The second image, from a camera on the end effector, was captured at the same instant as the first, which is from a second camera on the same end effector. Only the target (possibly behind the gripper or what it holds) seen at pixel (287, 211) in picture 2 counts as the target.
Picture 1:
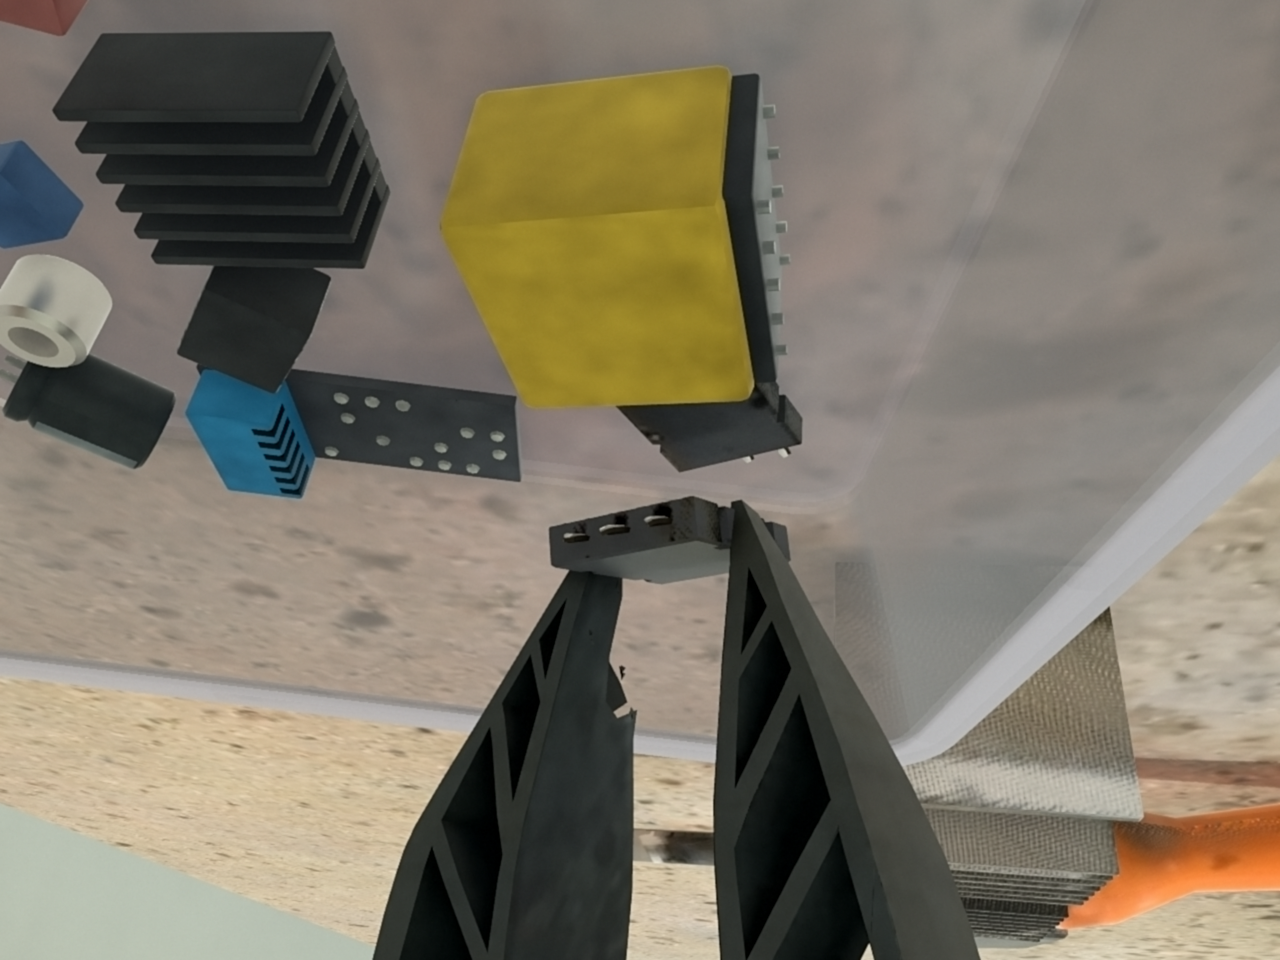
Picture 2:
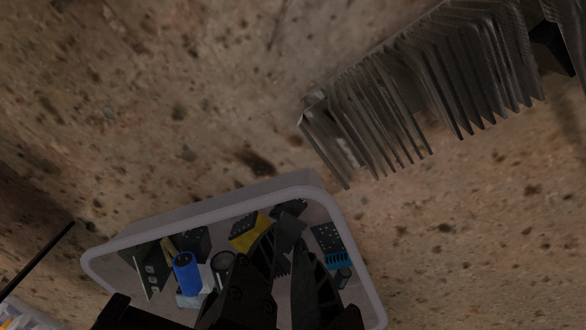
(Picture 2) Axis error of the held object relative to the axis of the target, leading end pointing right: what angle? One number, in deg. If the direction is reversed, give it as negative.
-9

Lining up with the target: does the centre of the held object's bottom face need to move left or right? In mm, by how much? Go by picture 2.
0.3 mm left

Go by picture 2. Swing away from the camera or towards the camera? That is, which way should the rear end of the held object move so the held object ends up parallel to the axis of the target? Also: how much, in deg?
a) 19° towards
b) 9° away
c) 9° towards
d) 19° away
d

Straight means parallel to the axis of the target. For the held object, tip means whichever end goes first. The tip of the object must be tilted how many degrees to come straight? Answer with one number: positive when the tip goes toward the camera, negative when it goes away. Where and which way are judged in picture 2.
+19°

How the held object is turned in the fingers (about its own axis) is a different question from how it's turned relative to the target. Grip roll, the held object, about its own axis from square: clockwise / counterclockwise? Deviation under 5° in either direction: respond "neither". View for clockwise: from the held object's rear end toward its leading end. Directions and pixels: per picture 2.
neither

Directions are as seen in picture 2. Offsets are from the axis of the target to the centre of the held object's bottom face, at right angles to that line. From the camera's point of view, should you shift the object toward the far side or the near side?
The near side

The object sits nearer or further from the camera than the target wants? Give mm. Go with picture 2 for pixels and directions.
Further, 1.6 mm.
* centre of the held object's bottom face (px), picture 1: [673, 525]
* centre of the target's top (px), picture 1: [696, 411]
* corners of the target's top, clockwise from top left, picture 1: [582, 374], [717, 333], [803, 445], [678, 474]
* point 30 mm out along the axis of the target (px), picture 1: [677, 616]
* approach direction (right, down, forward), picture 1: [0.10, -0.84, 0.53]
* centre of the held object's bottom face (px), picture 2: [285, 231]
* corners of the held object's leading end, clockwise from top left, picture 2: [282, 210], [306, 222], [288, 250], [264, 239]
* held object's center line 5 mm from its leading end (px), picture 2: [286, 234]
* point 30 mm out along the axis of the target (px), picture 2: [283, 242]
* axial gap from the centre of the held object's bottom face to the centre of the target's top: 18.2 mm
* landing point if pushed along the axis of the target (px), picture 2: [287, 213]
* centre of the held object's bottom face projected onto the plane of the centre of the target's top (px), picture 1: [684, 407]

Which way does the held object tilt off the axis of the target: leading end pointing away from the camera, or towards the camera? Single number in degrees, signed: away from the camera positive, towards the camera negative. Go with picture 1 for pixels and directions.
-18

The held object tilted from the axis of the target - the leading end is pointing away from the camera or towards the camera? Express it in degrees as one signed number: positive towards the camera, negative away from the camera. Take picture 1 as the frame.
18

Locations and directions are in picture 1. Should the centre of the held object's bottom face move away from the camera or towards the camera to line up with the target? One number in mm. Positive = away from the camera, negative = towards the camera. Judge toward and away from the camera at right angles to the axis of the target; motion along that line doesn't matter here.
0.6
